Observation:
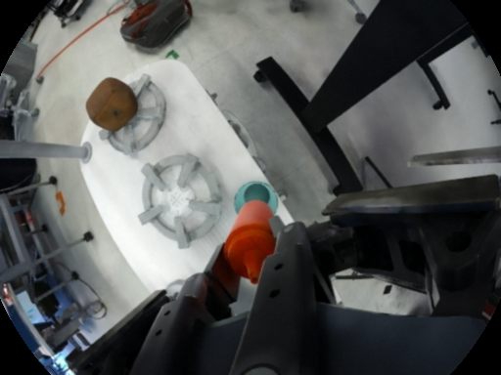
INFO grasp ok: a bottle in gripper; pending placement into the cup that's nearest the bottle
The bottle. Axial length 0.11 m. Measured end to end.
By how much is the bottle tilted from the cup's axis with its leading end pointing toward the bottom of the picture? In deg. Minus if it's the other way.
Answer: -1.4
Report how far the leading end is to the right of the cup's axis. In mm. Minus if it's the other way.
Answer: 0.4
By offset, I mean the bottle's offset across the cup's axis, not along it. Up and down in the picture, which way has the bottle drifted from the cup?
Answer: Down
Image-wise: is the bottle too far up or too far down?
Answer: Too far down
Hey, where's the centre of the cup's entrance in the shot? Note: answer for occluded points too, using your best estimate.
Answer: (255, 203)
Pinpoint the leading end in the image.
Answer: (256, 216)
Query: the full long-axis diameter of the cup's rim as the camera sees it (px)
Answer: 42
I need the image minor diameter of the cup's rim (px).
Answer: 41
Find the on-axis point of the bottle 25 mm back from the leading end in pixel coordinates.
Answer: (255, 224)
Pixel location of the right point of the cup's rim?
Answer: (277, 203)
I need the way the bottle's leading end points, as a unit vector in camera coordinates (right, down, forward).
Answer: [0.04, -0.09, 1.00]
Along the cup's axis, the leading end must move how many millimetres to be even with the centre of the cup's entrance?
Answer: Hard to tell from nearly end-on: about 3 to 24 mm. A side view would help.
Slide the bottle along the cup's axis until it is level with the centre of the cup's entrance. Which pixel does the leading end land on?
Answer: (256, 213)
